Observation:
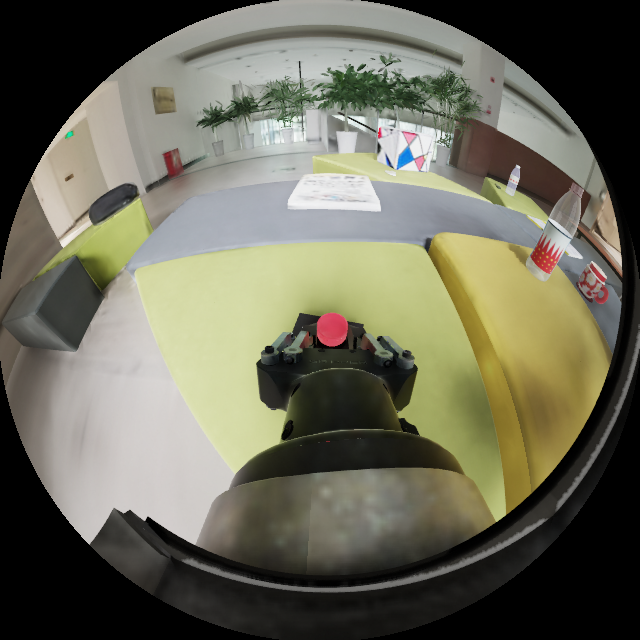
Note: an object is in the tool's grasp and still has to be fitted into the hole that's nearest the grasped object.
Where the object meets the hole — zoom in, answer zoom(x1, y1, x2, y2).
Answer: zoom(290, 290, 390, 390)
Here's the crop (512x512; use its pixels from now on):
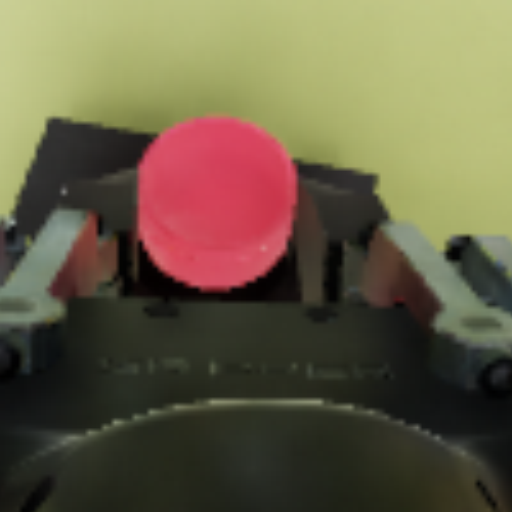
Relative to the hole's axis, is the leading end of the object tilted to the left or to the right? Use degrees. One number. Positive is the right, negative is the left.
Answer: -1
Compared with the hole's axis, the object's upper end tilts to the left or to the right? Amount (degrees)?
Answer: Right, 1°
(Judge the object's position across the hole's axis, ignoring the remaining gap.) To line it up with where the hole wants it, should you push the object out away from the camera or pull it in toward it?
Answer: Pull in
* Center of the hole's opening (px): (210, 241)
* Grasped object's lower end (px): (214, 225)
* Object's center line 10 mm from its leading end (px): (216, 201)
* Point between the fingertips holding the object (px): (215, 183)
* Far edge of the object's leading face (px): (216, 163)
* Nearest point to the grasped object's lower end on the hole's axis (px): (210, 237)
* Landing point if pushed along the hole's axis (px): (214, 229)
